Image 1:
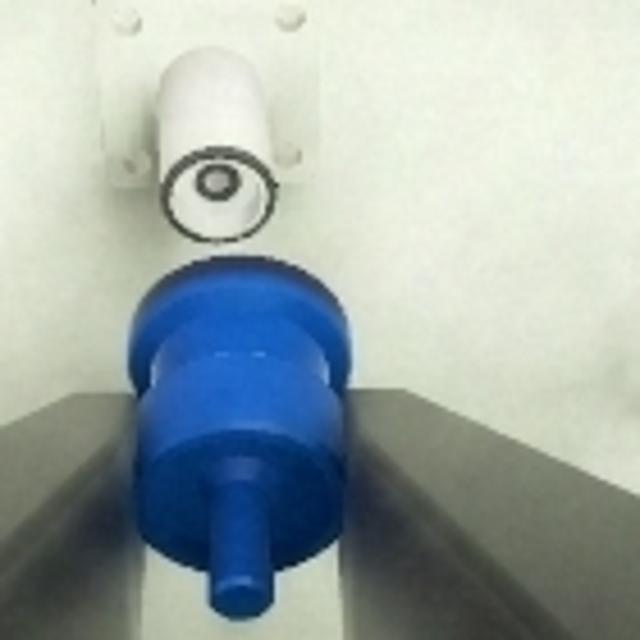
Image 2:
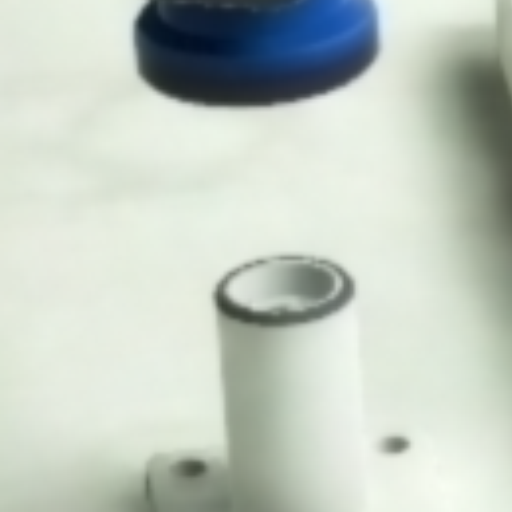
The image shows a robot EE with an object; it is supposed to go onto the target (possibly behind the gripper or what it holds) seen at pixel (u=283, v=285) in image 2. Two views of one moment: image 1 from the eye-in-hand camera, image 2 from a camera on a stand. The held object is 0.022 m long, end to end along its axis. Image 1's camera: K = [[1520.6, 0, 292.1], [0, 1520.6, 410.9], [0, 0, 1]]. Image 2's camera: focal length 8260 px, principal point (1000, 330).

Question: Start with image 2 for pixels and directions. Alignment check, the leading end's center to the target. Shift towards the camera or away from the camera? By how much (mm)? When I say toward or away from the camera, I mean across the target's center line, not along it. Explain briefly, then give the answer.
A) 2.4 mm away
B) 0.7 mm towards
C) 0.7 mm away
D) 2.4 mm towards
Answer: Image 2: leading end at (259, 63), target at (283, 285)
Image 1: leading end at (239, 337), target at (219, 200)
Let g be the gap along the axis, d the offset away from image 2's camera, and s the offset to the right in image 2
s ≈ -0.4 mm
In image 2 it looks 13.1 mm out along the axis: 0.89 g + 0.45 d = 13.1
In image 1 it looks 0.6 mm across the axis (right is positive): -0.99 d + 0.12 s = 0.6
Solving: g = 15.1 mm, d = -0.7 mm
So: C
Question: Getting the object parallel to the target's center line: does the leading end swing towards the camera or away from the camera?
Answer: Away
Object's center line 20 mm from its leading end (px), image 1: (240, 573)
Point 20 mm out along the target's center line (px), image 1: (234, 383)
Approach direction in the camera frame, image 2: [0.03, 0.89, 0.46]
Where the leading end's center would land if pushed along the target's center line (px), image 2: (276, 290)
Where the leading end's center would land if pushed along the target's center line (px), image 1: (227, 205)
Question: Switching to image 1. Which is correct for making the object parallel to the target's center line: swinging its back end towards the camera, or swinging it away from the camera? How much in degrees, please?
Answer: Towards, 1°
